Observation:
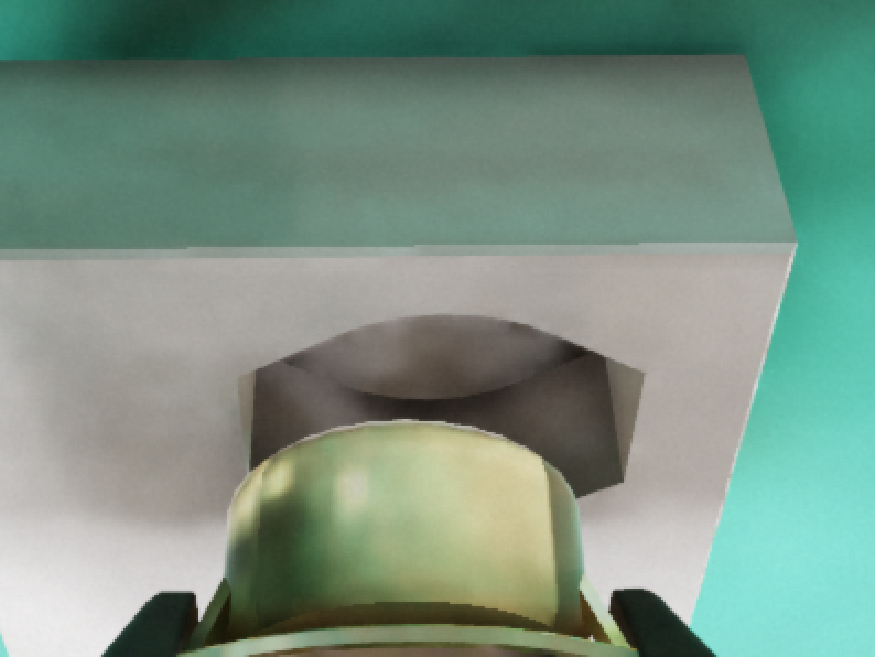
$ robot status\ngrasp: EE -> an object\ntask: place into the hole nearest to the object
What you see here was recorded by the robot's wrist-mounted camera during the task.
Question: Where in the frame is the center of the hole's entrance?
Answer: (439, 432)
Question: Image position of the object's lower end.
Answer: (402, 493)
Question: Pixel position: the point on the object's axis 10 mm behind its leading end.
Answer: (404, 619)
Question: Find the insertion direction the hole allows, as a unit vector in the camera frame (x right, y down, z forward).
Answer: [-0.02, -0.69, 0.72]
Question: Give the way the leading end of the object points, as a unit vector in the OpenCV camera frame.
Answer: [-0.02, -0.75, 0.66]
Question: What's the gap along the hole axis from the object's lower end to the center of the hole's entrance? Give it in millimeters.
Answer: 4.0 mm
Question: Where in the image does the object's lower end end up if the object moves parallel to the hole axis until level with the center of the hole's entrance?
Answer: (401, 449)
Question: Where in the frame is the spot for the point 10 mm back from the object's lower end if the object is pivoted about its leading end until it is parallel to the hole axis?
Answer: (405, 614)
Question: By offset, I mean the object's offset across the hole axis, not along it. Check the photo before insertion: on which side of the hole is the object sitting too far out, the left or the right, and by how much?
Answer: The left, 3.0 mm
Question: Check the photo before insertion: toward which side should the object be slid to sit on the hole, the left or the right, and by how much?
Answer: The right, 3.0 mm
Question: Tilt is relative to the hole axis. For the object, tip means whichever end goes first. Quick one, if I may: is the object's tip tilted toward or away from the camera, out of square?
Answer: Toward
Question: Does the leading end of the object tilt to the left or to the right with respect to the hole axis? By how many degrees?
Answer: right, 1 deg
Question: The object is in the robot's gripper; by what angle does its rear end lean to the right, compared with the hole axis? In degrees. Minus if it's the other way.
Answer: -1
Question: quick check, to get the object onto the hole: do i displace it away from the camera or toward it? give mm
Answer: toward the camera, 2.1 mm
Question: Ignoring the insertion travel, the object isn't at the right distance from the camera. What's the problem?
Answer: It's too far from the camera.
